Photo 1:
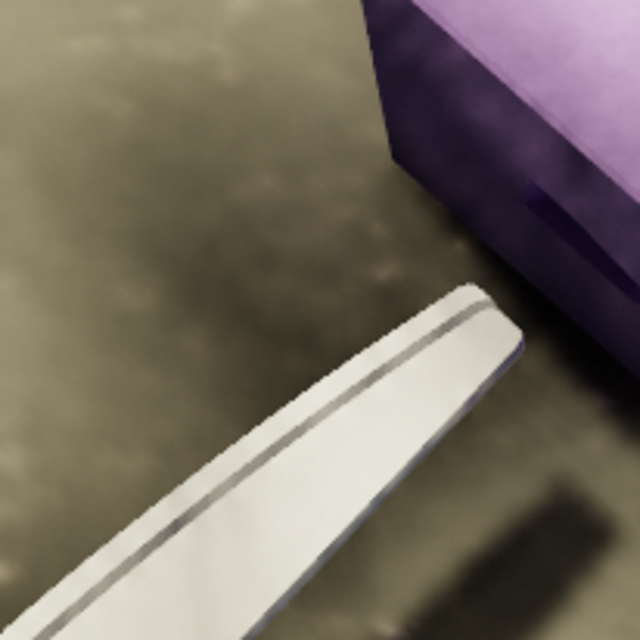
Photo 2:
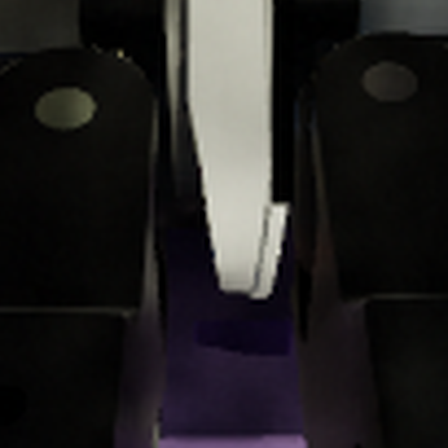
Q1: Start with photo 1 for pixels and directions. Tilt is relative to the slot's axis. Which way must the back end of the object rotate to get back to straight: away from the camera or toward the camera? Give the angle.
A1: Away from the camera, 3°
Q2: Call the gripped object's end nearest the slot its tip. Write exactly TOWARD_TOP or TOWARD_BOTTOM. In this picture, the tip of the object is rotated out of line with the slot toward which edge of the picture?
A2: TOWARD_BOTTOM
